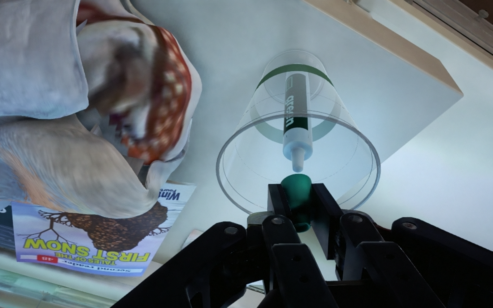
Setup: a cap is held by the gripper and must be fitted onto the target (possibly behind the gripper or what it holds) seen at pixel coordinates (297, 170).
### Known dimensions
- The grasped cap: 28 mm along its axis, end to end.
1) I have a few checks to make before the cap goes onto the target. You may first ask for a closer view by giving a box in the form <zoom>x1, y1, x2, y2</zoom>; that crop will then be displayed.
<zoom>250, 150, 350, 250</zoom>
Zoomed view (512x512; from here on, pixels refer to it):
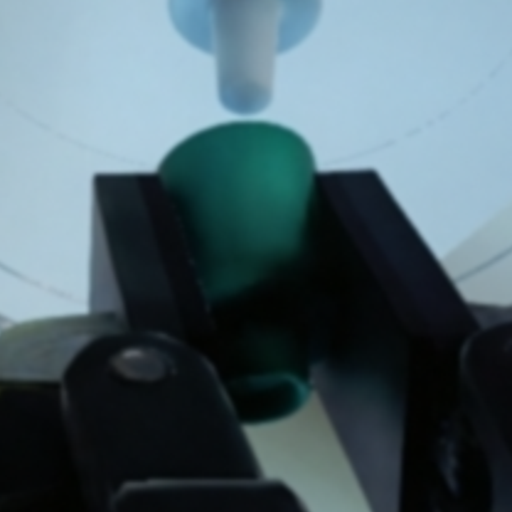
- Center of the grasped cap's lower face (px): (231, 169)
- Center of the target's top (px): (245, 106)
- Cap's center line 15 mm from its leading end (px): (245, 288)
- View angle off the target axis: 46°
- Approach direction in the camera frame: [0.10, -0.69, 0.72]
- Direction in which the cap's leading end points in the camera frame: [0.01, -0.73, 0.69]
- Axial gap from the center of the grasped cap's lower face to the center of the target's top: 8.3 mm
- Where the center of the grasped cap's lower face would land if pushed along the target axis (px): (231, 112)
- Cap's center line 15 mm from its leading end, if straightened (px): (233, 283)
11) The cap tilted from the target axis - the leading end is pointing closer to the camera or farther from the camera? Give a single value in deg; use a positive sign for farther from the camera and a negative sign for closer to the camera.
-4
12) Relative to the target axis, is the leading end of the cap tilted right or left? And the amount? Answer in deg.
5° left
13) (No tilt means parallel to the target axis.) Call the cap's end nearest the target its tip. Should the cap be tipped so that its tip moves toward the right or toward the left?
Its tip should move toward the right.
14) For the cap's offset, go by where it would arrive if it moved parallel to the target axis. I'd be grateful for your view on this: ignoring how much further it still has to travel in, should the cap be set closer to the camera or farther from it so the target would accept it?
closer
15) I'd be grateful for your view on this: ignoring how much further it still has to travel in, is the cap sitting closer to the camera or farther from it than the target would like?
farther
